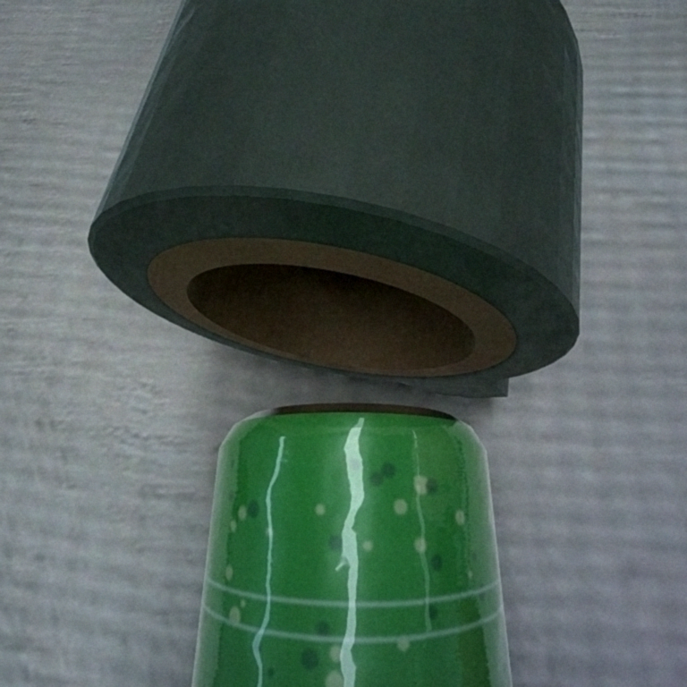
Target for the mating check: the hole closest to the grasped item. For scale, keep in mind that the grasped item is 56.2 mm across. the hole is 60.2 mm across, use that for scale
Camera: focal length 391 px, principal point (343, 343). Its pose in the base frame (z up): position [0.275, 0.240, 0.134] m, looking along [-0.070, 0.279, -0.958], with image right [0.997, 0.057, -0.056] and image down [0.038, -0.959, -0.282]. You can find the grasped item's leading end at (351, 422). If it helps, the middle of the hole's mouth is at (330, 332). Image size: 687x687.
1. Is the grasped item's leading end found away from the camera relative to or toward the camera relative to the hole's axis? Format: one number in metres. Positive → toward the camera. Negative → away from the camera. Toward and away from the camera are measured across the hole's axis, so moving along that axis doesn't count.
-0.0087
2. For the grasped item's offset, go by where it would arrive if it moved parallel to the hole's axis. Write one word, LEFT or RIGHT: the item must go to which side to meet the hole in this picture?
LEFT
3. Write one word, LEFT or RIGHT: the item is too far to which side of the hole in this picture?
RIGHT
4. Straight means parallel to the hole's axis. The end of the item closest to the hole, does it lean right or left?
It leans left.
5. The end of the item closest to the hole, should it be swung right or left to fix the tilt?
It should be swung right.
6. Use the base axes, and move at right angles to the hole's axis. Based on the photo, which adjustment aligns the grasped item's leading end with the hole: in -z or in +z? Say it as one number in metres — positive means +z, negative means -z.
0.0094
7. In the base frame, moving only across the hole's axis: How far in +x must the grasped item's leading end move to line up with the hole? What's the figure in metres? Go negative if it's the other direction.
-0.0074
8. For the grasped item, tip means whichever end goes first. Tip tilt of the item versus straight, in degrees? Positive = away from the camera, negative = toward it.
+4°
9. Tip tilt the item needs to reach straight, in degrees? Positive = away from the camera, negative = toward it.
-4°
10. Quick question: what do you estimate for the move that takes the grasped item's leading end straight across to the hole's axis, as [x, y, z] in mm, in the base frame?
[-7.4, 0.9, 9.4]
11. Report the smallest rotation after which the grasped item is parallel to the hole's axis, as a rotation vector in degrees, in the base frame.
[3, 0, -10]
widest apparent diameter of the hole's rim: 294 px
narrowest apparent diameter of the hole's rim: 90 px
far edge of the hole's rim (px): (329, 362)
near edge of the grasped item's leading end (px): (360, 400)
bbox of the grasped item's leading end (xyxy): [239, 400, 465, 435]
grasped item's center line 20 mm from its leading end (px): (351, 518)
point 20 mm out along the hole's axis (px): (312, 424)
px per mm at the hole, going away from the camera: 1.3
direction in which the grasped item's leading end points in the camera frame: [0.01, -0.94, 0.34]
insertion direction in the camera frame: [0.18, -0.95, 0.27]
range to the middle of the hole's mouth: 8.5 cm
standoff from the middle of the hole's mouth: 0.0174 m
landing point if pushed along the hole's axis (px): (364, 349)
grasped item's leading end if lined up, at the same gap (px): (314, 412)
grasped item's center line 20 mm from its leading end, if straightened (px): (335, 516)
